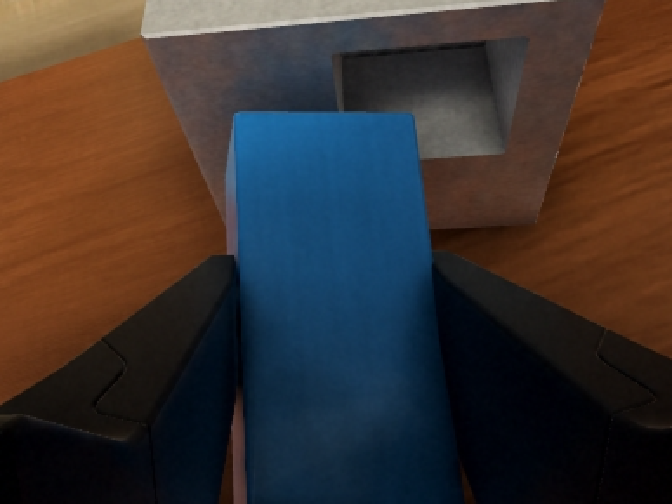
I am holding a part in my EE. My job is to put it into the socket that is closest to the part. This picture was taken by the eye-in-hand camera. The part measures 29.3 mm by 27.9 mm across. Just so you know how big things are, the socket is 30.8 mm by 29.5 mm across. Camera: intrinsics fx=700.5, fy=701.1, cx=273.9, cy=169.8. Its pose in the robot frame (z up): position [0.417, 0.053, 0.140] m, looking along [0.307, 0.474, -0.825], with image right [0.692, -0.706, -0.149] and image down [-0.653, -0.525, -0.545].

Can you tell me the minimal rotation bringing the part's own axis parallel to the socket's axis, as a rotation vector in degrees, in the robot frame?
[-9, 10, -2]
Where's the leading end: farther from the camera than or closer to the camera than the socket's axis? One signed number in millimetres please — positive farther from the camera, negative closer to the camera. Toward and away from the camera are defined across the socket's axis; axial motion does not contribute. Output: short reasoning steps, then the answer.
Leading end at x=310, y=146, socket at x=425, y=108
Gap along the axis ≈ 5.0 mm
Pushed straight in, it lands at x=310, y=123
Its miss has a component of 7.0 px farther from the camera
Scale that way ≈ 3.55 px/mm
Offset = 7.0 / 3.55 = 2.0 mm
So: 2.0
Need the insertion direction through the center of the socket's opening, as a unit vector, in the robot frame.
[0.73, 0.68, 0.00]
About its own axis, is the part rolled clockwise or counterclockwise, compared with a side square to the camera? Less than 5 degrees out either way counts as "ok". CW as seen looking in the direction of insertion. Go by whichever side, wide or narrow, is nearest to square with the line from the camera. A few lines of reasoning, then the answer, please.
Across its leading end, its midline runs from x=228, y=146 to x=389, y=146
Square to the camera, that would run from x=229, y=152 to x=392, y=140
So it's rolled about 11° clockwise
So: clockwise
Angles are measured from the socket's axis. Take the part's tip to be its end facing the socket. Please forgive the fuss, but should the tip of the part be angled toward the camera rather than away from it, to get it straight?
No
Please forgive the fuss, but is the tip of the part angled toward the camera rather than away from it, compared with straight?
Yes
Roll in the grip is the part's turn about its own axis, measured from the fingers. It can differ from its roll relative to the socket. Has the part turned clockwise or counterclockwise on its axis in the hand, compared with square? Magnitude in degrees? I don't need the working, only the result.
7 degrees clockwise
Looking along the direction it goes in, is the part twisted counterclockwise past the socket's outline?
No.
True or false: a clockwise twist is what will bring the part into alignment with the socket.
False
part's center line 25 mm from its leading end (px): x=321, y=292
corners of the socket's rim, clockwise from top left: x=330, y=53, x=529, y=36, x=505, y=153, x=345, y=164
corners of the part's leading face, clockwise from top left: x=233, y=109, x=414, y=110, x=369, y=175, x=224, y=176
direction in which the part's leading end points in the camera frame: [-0.05, -0.94, 0.35]
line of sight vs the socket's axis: 52 degrees
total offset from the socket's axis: 19.9 mm
